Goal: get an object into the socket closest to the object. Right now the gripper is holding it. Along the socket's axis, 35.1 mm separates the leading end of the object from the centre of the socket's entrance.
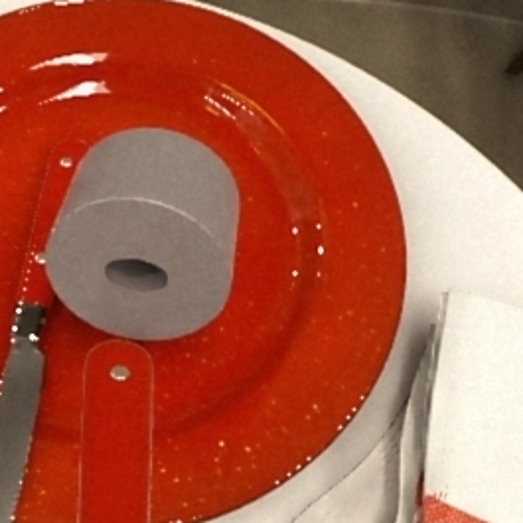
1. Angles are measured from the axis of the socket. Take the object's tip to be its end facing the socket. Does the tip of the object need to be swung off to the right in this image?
Yes.
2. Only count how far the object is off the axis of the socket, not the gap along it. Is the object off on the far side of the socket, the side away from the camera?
No
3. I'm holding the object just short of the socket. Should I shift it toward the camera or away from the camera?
I should shift it away from the camera.
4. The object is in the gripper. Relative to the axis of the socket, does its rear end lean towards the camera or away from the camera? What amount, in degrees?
towards, 7°
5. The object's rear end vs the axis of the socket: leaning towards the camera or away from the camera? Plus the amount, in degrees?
towards, 7°
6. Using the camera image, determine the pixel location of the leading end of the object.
(119, 345)
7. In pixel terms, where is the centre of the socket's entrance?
(136, 275)
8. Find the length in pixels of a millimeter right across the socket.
3.1
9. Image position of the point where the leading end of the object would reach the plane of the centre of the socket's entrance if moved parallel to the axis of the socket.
(139, 265)
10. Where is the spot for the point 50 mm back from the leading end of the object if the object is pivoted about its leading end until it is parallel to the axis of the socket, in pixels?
(80, 495)
